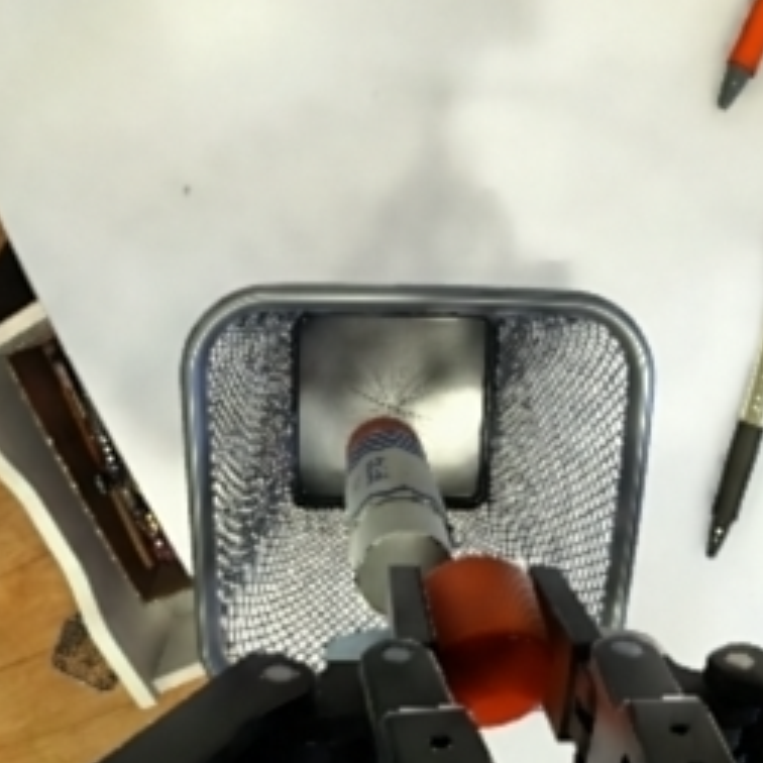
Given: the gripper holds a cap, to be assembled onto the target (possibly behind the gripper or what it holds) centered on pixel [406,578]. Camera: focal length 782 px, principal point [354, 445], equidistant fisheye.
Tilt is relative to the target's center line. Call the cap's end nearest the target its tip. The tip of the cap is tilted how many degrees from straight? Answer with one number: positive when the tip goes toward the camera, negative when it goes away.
+10°

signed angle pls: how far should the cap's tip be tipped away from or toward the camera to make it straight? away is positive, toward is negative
+10°

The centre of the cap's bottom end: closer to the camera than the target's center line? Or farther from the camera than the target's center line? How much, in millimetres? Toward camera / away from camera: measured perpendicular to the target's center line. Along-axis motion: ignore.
Farther, 4.0 mm

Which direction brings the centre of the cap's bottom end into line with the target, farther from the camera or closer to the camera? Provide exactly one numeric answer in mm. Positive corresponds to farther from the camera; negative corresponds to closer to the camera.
-4.0

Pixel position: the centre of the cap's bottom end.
[473, 606]

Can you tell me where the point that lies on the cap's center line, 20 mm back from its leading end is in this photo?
[487, 669]

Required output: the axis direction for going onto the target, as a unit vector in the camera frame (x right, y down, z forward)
[-0.01, -0.28, 0.96]

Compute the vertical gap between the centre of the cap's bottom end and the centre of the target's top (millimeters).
13.0 mm

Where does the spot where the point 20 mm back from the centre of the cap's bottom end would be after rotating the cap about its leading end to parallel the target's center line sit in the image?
[489, 654]

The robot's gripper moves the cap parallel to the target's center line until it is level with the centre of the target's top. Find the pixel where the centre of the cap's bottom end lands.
[465, 579]
